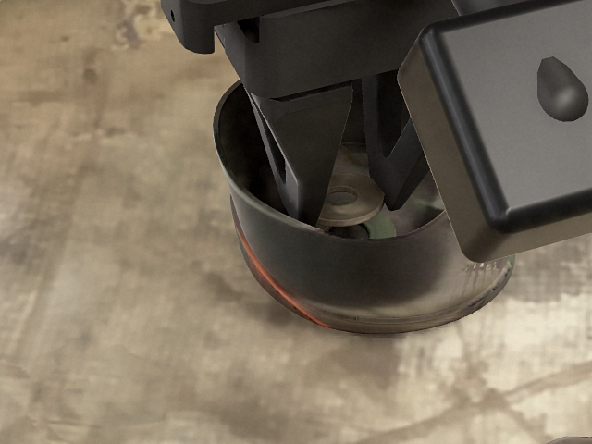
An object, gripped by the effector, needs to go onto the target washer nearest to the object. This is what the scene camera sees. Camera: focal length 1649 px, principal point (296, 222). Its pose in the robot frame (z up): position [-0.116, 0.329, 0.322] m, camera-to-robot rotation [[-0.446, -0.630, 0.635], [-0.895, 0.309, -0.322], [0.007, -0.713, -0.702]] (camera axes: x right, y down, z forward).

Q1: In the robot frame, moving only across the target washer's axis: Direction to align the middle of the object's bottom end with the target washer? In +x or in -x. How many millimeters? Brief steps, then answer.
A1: Move right ≈ 2.3 mm, along [-0.49, -0.87, 0.00]
Move away from the camera ≈ 3.4 mm, along [0.87, -0.49, 0.00]
x: 2.3 × -0.49 + 3.4 × 0.87 = 1.8 mm
So: 1.8 mm +x
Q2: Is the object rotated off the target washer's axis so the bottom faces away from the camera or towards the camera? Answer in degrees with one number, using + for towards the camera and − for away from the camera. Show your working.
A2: If it were straight, the object would be seen about 46° from end-on
It's seen about 57° from end-on
Its top leans 57 - 46 = 11° away from the camera, so its bottom points towards the camera
So: 11
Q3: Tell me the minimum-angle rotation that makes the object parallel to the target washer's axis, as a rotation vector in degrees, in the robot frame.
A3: [-1, -11, 0]
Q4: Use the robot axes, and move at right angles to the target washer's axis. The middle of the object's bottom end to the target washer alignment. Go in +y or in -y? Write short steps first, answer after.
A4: Move right ≈ 2.3 mm, along [-0.49, -0.87, 0.00]
Move away from the camera ≈ 3.4 mm, along [0.87, -0.49, 0.00]
y: 2.3 × -0.87 + 3.4 × -0.49 = -3.7 mm
So: -y
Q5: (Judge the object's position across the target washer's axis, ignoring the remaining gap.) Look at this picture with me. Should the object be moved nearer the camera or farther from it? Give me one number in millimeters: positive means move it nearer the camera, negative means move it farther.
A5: -3.4 mm
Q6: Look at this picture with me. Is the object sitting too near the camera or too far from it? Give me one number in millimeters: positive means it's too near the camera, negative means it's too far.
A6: +3.4 mm
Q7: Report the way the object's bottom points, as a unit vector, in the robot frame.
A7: [-0.19, 0.03, -0.98]
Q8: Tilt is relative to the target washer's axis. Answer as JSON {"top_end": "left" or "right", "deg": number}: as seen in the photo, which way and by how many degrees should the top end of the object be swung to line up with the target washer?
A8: {"top_end": "right", "deg": 4}
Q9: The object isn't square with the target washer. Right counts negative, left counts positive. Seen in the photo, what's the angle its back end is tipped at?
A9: 4°
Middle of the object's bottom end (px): (340, 202)
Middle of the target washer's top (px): (347, 233)
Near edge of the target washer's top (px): (346, 268)
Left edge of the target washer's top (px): (298, 231)
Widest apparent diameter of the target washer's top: 98 px
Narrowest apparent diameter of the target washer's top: 69 px
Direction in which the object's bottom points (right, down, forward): [0.06, 0.83, 0.56]
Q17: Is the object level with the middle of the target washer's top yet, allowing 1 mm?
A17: No
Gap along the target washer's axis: 14.9 mm
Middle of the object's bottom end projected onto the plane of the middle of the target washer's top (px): (338, 241)
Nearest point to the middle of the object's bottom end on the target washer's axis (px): (349, 193)
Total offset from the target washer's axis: 4.1 mm
